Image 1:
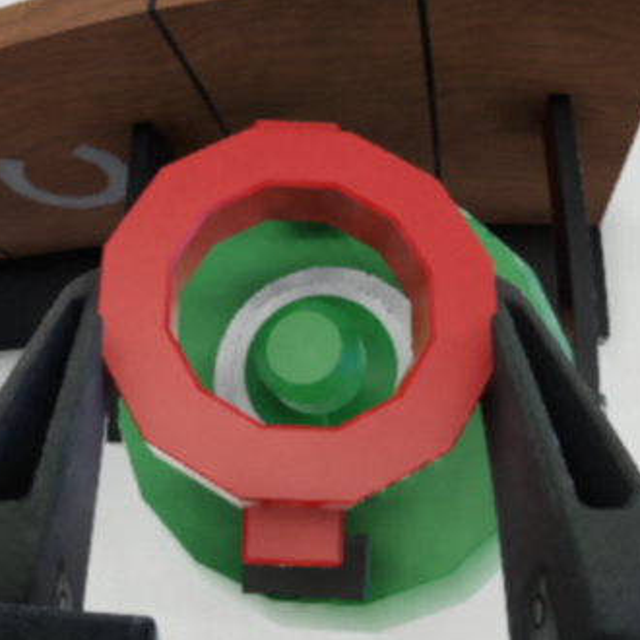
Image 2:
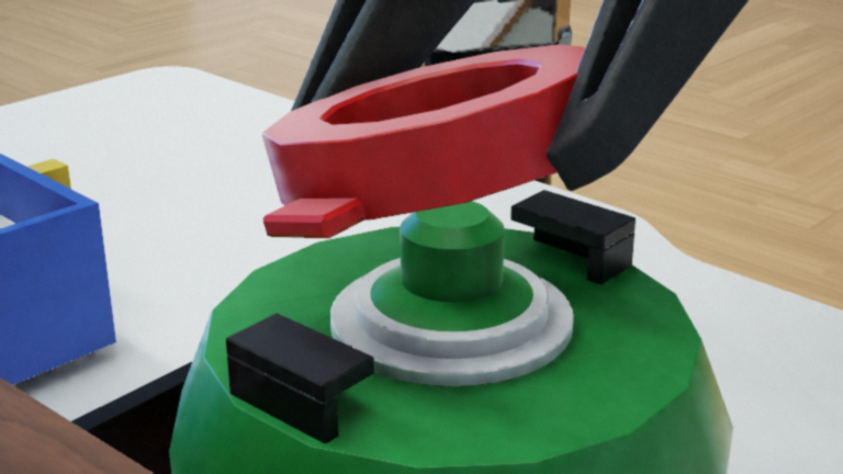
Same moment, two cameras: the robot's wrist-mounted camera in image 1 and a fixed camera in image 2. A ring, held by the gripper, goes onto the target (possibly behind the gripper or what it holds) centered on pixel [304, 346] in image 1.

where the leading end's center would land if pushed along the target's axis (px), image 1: [307, 343]
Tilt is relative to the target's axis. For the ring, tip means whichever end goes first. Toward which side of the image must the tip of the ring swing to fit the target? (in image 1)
Right
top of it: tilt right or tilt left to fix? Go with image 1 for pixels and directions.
left
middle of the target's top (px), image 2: [451, 212]
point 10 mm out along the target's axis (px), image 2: [451, 163]
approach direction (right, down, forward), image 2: [0.00, 0.91, 0.42]
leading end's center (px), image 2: [447, 162]
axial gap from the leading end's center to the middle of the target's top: 10 mm
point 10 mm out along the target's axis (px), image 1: [292, 331]
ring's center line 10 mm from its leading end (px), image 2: [435, 111]
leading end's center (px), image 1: [295, 327]
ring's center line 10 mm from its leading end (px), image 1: [299, 306]
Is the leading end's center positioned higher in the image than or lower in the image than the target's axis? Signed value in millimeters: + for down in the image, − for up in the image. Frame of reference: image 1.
-1
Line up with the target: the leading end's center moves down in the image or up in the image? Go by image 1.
down
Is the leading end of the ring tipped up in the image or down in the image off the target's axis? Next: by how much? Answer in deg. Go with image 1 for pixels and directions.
down, 2 deg
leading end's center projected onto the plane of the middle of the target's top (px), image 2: [447, 213]
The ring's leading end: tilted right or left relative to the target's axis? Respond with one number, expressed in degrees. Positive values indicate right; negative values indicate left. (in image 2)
13
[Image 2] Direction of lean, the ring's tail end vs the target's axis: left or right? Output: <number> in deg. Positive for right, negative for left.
-13
